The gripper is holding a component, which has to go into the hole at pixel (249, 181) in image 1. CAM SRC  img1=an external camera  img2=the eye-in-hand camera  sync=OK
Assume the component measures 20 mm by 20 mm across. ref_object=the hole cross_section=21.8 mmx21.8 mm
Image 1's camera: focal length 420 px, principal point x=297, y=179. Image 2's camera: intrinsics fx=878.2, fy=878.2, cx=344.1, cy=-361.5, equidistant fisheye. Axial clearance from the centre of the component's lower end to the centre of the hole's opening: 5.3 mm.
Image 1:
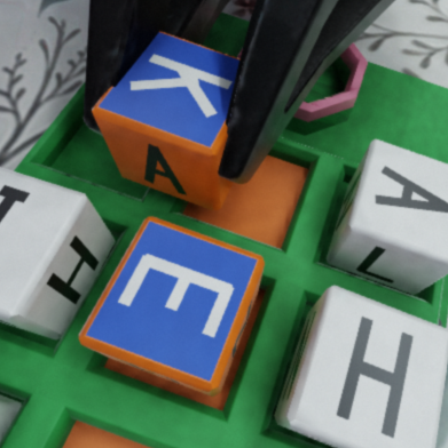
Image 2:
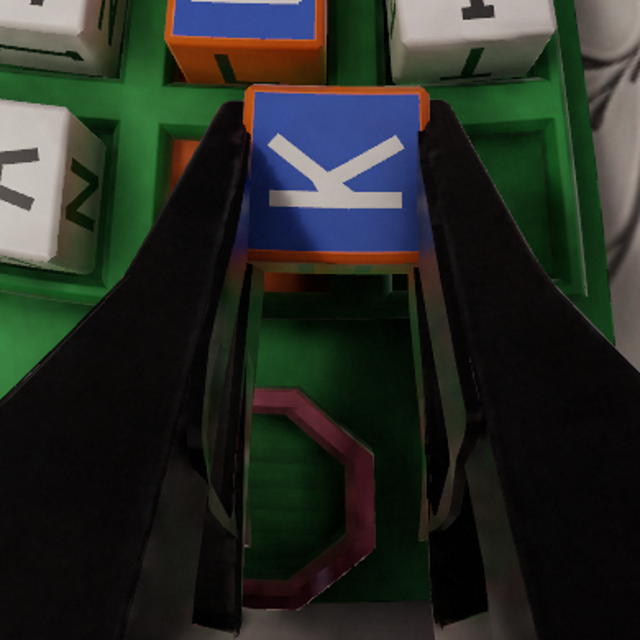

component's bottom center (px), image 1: x=192, y=154
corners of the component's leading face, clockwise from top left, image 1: x=169, y=101, x=258, y=133, x=218, y=215, x=118, y=177
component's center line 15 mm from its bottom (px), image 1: x=184, y=105
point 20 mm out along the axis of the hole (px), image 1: x=254, y=124
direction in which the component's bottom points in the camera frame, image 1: [-0.13, 0.49, 0.86]
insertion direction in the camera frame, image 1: [-0.14, 0.48, 0.86]
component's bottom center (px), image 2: x=335, y=199
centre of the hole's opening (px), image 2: x=245, y=211
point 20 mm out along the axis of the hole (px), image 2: x=227, y=187
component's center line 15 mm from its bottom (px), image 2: x=335, y=179
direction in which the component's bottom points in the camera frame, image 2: [-0.01, 0.71, 0.70]
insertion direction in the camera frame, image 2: [0.00, 0.71, 0.71]
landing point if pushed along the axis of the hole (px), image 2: x=335, y=204
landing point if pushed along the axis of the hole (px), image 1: x=194, y=167
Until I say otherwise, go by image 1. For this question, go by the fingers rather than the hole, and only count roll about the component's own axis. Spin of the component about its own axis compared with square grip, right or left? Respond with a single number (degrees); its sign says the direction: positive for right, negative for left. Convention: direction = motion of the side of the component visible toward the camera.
-1
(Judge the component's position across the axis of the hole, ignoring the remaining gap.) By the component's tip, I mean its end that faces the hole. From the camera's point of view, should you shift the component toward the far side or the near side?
The near side
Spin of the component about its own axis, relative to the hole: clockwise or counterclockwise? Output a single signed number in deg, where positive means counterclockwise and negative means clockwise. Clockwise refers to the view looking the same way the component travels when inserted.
-1
